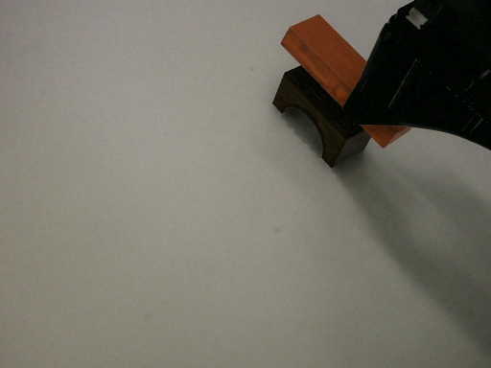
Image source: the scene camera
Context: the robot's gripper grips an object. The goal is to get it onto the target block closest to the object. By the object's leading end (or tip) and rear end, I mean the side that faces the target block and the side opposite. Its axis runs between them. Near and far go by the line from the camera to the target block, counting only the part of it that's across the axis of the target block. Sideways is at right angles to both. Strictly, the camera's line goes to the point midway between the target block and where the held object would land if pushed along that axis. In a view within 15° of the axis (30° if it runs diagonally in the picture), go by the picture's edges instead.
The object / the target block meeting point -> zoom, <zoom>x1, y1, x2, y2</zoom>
<zoom>250, 0, 470, 220</zoom>
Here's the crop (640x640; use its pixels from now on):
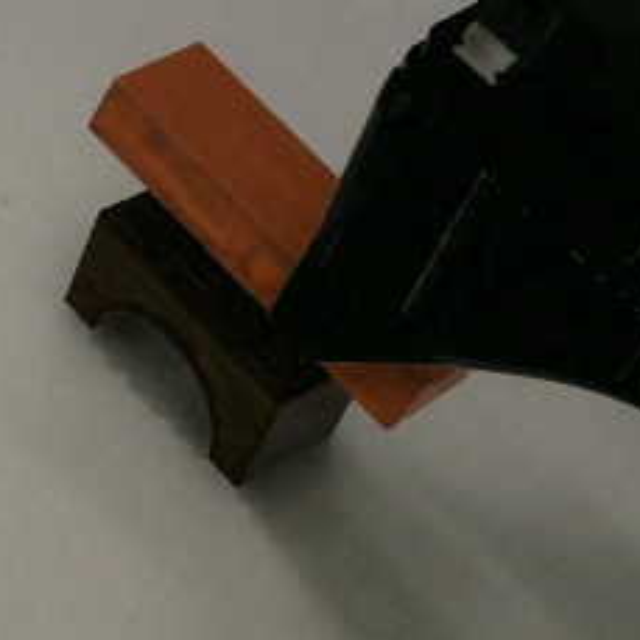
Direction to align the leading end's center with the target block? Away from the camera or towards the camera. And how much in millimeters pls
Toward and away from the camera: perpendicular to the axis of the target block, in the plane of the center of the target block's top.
1.2 mm away
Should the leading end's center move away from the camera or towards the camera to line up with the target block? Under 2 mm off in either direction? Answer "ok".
ok
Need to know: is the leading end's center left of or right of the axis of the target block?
Right
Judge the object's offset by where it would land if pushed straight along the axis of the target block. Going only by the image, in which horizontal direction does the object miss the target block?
Rightward
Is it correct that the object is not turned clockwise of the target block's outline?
Yes
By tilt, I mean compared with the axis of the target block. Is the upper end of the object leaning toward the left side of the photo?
No
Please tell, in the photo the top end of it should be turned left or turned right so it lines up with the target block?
left
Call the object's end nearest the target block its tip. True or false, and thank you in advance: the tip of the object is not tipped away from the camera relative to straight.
True
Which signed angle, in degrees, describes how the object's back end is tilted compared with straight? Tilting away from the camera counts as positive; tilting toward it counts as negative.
+5°
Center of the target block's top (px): [238, 281]
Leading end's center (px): [273, 254]
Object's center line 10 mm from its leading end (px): [296, 221]
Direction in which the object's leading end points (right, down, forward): [-0.37, 0.57, 0.73]
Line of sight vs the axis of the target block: 46 degrees
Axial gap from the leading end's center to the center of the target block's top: 12.1 mm
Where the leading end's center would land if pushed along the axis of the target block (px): [254, 293]
